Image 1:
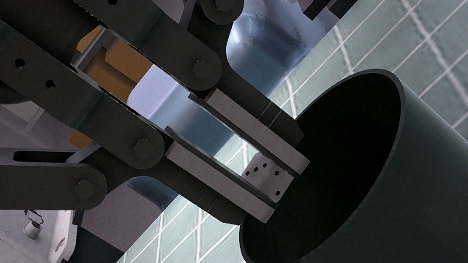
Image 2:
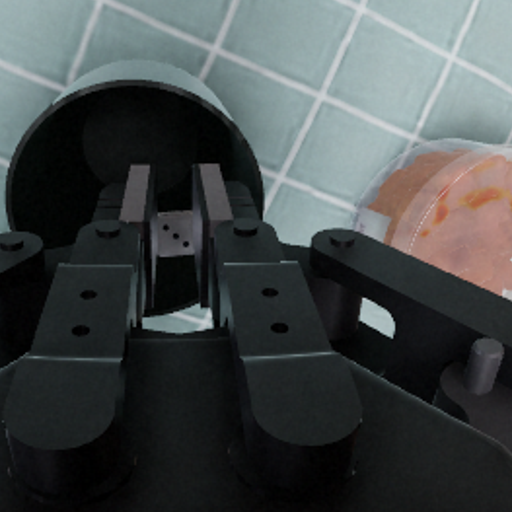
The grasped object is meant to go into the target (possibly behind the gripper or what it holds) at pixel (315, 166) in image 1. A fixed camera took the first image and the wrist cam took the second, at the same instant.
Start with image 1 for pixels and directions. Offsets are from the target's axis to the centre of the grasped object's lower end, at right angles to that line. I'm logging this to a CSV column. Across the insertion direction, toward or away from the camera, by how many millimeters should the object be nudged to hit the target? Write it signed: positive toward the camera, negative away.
4.8

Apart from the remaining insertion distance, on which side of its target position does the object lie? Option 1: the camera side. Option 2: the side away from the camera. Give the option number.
2

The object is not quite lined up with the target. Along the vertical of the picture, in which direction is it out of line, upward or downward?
Downward

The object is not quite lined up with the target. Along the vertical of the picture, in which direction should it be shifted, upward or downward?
Upward

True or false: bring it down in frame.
False

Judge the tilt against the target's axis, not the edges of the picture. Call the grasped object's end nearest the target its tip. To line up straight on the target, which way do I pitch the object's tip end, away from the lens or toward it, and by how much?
Toward the lens, 18°
